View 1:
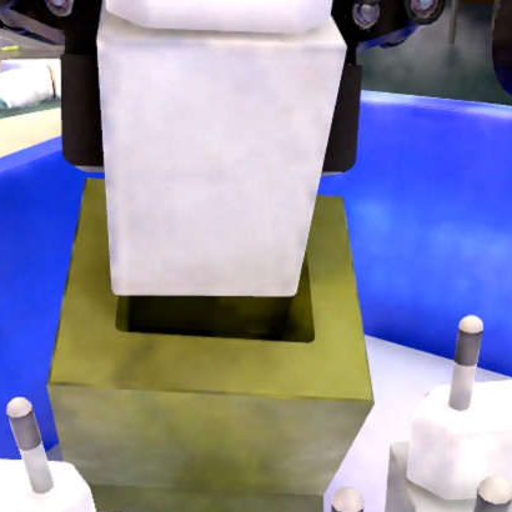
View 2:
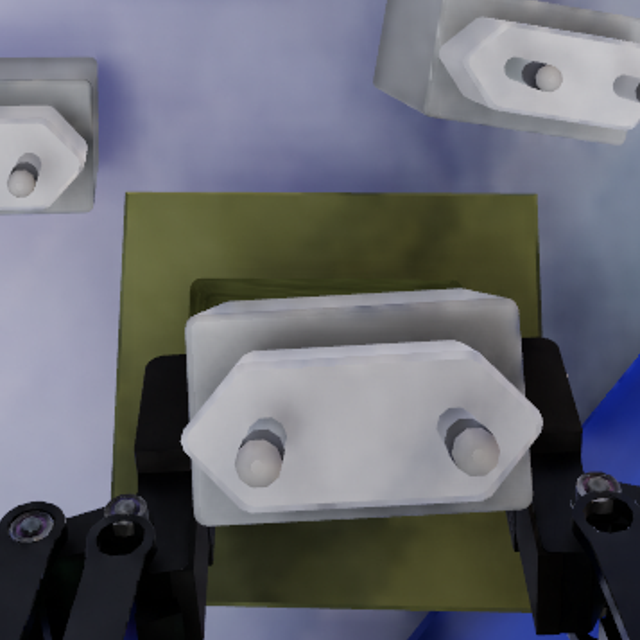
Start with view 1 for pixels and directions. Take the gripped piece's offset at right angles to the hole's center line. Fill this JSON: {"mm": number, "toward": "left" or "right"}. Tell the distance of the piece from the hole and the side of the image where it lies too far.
{"mm": 3.6, "toward": "left"}

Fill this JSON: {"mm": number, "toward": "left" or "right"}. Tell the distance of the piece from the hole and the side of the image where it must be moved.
{"mm": 3.6, "toward": "right"}

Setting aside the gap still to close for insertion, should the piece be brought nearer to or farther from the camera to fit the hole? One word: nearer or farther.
nearer

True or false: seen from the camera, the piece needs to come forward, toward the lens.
True

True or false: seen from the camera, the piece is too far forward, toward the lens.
False

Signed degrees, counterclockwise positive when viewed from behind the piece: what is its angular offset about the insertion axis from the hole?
+4

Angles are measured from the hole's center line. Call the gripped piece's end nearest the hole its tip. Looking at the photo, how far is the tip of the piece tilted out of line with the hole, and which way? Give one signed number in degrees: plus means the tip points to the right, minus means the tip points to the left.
2°

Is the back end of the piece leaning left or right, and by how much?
Left, 2°

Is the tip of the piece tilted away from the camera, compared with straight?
No
